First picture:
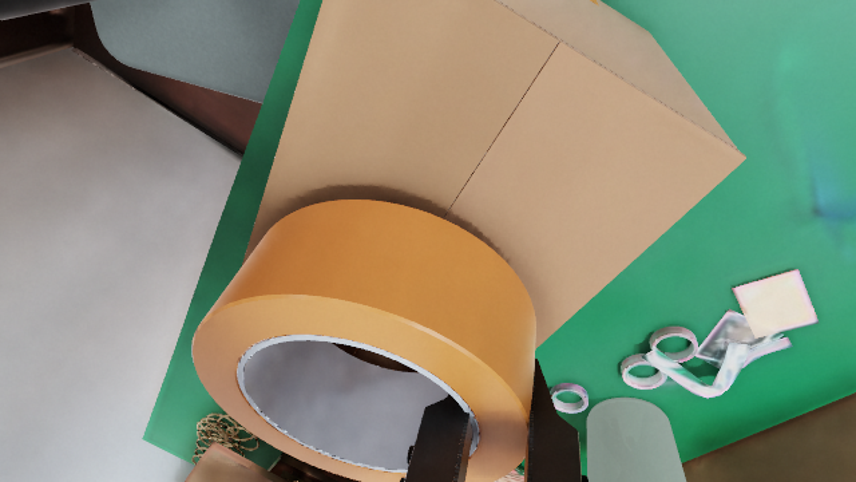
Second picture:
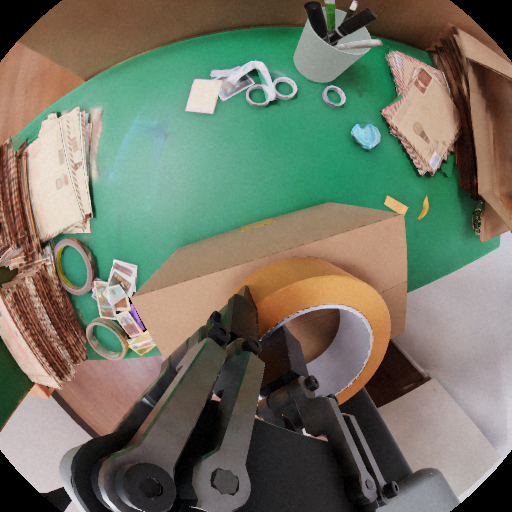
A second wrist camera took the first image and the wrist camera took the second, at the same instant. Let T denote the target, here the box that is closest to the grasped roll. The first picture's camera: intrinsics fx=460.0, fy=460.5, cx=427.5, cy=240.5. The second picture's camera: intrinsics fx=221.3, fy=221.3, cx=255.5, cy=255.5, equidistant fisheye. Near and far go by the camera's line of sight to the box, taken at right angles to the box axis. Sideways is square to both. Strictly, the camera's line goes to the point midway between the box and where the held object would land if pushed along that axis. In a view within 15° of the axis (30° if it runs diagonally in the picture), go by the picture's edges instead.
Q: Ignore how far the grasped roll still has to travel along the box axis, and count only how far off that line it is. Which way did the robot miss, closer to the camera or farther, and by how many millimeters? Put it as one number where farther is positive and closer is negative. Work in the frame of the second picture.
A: -2.3 mm
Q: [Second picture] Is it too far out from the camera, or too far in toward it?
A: Too far in toward the camera, 2.3 mm.
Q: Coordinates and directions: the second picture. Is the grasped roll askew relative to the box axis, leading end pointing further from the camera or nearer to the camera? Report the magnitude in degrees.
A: further, 2 deg
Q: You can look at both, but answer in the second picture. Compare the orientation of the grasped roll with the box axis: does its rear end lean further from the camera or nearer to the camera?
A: nearer
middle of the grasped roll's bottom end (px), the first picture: [390, 314]
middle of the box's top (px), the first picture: [391, 297]
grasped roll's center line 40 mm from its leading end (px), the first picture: [357, 408]
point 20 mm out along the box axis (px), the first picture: [376, 333]
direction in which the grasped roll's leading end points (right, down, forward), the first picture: [0.21, -0.65, 0.73]
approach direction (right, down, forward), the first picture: [0.21, -0.58, 0.79]
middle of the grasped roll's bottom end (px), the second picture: [294, 330]
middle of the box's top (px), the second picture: [292, 326]
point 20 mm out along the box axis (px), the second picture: [298, 342]
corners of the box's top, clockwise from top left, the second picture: [129, 297], [404, 213], [404, 331], [194, 400]
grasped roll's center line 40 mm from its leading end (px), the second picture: [313, 363]
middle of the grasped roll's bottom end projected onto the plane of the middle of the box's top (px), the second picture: [291, 324]
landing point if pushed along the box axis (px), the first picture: [396, 300]
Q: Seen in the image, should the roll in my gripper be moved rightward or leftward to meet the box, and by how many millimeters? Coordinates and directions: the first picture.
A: Leftward, 2.3 mm
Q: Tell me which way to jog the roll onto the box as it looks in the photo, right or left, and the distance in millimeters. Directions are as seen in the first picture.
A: Left, 2.3 millimeters
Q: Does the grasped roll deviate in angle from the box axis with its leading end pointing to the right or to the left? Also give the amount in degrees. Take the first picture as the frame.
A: left, 2 deg
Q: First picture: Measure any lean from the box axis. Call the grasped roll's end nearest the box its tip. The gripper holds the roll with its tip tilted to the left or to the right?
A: The tip is tilted to the left.
